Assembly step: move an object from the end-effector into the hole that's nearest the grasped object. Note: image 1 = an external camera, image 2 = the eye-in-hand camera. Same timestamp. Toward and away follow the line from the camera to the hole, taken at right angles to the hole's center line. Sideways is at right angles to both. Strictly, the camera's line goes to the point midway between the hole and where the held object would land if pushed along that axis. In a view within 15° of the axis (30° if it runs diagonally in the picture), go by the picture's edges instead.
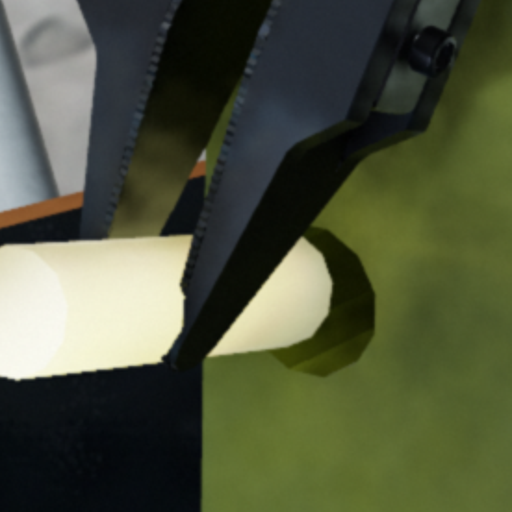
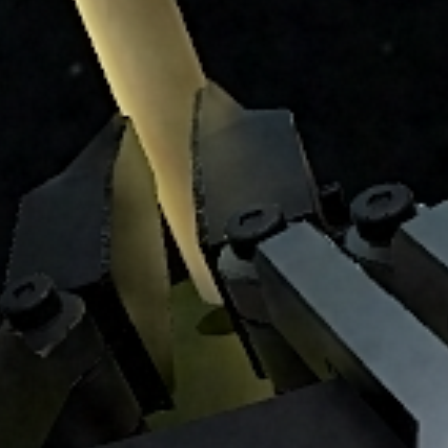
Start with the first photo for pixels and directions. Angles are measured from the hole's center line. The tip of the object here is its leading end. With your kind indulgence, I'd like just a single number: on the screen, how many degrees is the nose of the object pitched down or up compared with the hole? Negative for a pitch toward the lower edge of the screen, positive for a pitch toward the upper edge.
-9°

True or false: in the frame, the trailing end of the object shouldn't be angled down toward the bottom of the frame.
False

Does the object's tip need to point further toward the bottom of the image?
No

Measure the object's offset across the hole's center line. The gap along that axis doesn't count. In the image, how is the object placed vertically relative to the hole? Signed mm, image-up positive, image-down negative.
+2.6 mm

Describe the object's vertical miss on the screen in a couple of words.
Too far up

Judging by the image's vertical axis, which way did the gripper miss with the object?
Up

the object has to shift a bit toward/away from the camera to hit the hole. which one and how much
away, 2.0 mm

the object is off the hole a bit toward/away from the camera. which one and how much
toward, 2.0 mm

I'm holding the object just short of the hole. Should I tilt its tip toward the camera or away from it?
Toward the camera.

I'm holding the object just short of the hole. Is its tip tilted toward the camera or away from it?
Away from the camera.

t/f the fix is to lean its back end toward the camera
false
